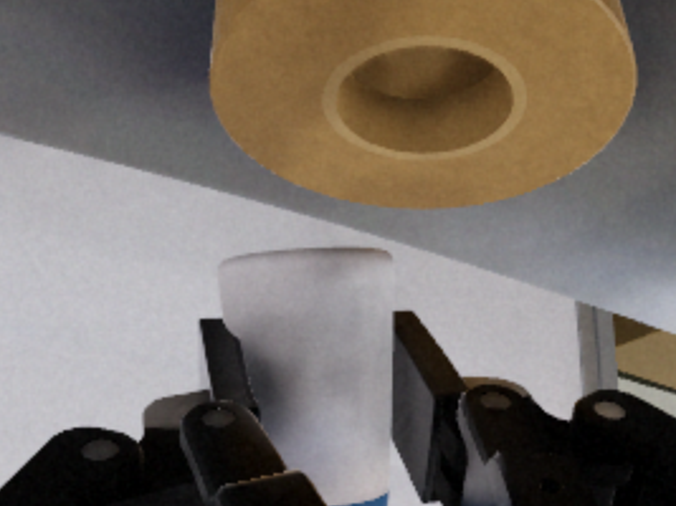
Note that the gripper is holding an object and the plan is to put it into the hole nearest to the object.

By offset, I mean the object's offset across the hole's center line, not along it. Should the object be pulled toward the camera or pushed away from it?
pulled

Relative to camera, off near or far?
Far

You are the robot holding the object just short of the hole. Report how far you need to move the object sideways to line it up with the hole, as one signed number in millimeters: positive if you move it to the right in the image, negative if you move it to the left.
+24.0 mm

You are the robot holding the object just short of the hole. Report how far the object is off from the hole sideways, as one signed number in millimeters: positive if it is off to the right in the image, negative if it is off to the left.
-24.0 mm

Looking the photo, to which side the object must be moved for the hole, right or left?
Right

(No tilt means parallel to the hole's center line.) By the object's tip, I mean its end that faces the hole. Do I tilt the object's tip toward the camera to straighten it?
No.

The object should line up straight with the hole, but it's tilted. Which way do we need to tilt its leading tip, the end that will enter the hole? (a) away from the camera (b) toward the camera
a

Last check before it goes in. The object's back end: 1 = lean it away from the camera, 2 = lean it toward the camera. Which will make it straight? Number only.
2

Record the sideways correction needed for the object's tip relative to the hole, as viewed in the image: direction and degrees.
Right, 4.6°

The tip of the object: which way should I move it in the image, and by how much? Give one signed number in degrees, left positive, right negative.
-4.6°
